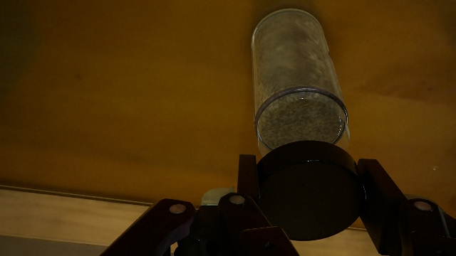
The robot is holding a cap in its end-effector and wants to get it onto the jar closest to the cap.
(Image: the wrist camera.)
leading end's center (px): [304, 182]
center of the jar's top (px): [303, 142]
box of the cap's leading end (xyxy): [250, 139, 359, 219]
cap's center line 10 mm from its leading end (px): [307, 200]
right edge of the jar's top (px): [350, 136]
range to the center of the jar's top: 18.2 cm
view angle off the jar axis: 45.5°
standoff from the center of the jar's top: 19.6 mm
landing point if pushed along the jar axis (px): [299, 148]
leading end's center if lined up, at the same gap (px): [308, 176]
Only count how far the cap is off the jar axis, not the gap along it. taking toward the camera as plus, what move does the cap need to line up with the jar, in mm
+3.6 mm
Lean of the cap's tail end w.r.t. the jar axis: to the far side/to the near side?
near side
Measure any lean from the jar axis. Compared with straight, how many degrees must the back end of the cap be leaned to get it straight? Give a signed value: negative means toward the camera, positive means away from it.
+7.4°
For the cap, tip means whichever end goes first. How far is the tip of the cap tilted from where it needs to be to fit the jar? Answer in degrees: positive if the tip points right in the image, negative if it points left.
-2.2°
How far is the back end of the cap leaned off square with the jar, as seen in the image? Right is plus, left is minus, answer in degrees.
2.2°
